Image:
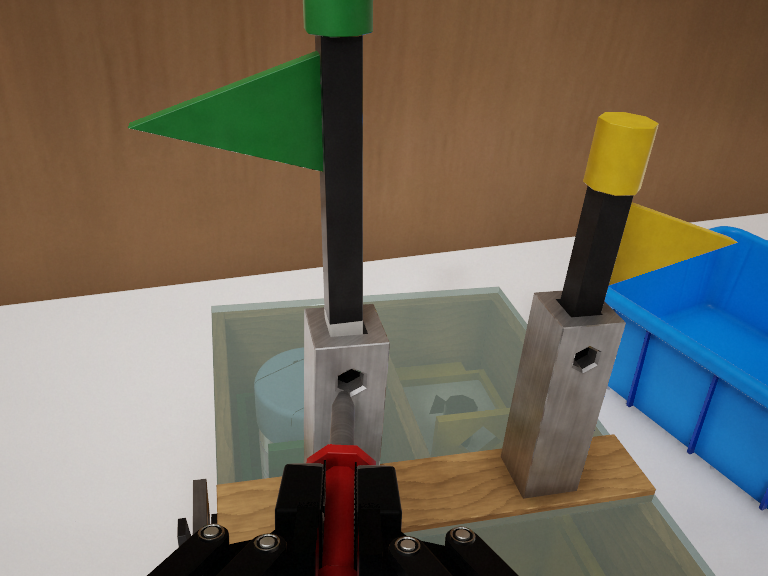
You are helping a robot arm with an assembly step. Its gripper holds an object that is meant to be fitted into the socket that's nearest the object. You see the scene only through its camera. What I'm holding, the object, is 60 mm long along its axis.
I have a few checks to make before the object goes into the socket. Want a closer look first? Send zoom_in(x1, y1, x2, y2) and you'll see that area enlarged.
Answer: zoom_in(300, 330, 440, 470)
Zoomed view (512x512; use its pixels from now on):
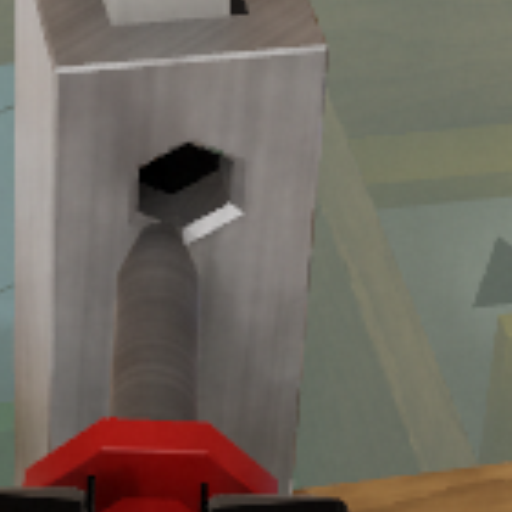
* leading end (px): (160, 237)
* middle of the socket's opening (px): (186, 191)
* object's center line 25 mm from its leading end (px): (150, 486)
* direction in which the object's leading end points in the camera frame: [-0.03, -0.51, 0.86]
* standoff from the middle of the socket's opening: 0.09 cm
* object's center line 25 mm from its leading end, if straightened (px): (229, 481)
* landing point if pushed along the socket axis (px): (157, 230)
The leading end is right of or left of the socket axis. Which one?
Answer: left
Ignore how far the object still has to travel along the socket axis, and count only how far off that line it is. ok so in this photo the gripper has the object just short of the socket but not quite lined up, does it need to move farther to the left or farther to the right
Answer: farther to the right
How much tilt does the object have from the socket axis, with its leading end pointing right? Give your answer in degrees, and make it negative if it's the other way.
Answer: 12
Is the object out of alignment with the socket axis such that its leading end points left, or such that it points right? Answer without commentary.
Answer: right
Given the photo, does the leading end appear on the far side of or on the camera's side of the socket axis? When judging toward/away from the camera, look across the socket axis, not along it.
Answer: far side
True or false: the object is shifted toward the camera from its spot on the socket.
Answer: False
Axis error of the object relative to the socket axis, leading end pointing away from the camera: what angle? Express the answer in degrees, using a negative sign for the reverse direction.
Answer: 3
